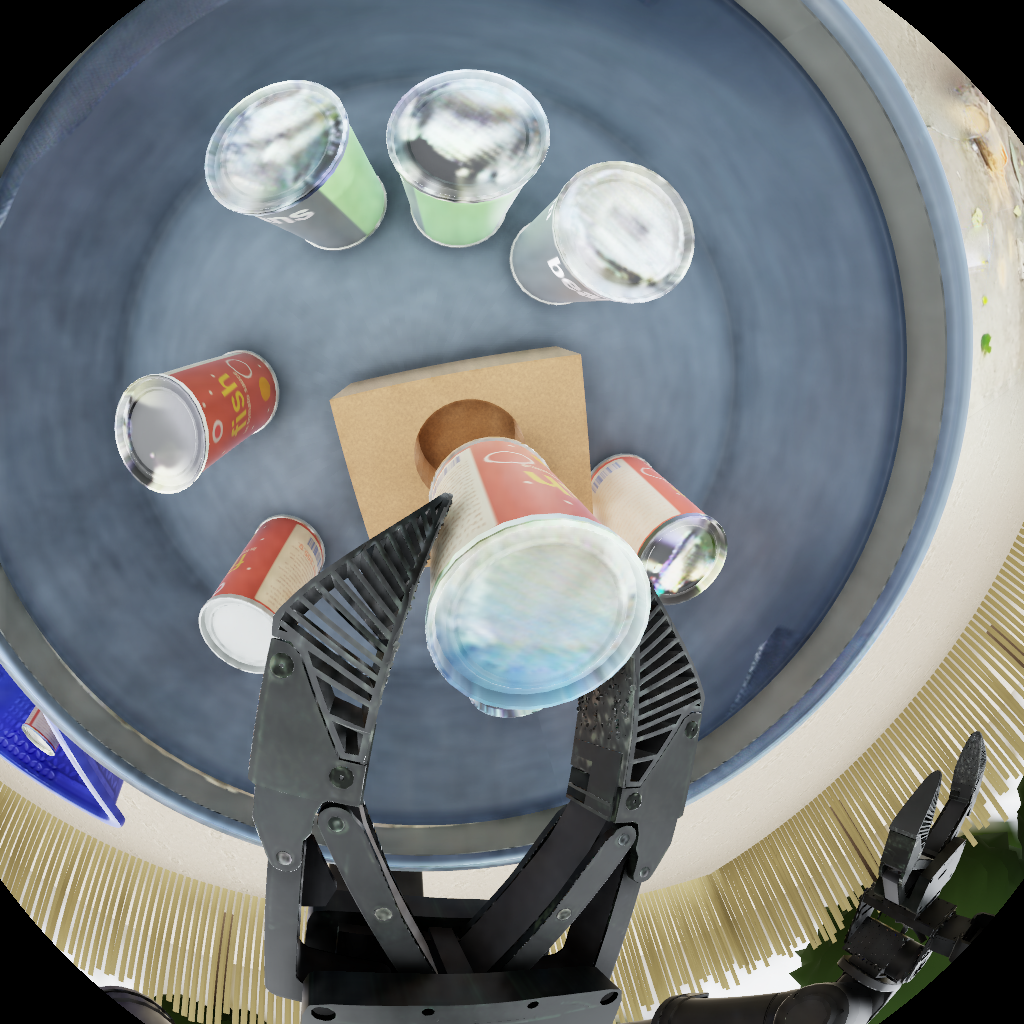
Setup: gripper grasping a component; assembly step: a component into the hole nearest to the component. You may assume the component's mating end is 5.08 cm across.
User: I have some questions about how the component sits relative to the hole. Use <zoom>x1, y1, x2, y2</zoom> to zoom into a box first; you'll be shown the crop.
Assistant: <zoom>230, 330, 740, 840</zoom>
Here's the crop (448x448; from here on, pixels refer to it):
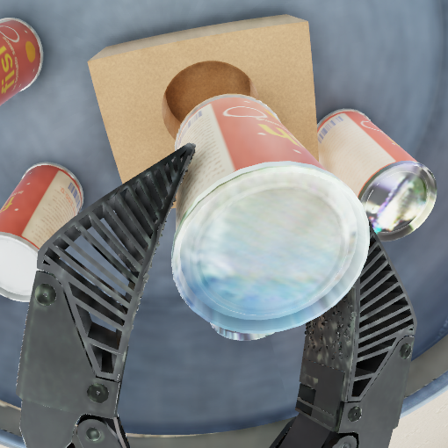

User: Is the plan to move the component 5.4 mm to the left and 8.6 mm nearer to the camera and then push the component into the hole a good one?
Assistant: Not yet. Tilt the component's rear end 2 deg to the left and 5 deg further from the camera, pivoting on its leading end. Then make that move, and guide it straight in.

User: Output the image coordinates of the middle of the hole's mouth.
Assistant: x=211, y=109

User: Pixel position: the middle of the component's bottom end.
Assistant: x=231, y=148

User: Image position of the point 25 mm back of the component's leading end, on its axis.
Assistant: x=239, y=169

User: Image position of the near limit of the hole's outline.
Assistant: x=200, y=61

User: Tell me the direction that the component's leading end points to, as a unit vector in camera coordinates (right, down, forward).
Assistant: [-0.17, -0.34, 0.92]

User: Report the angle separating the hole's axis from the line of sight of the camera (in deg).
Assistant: 19 deg

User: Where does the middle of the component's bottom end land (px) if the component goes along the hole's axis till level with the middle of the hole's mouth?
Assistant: x=224, y=121
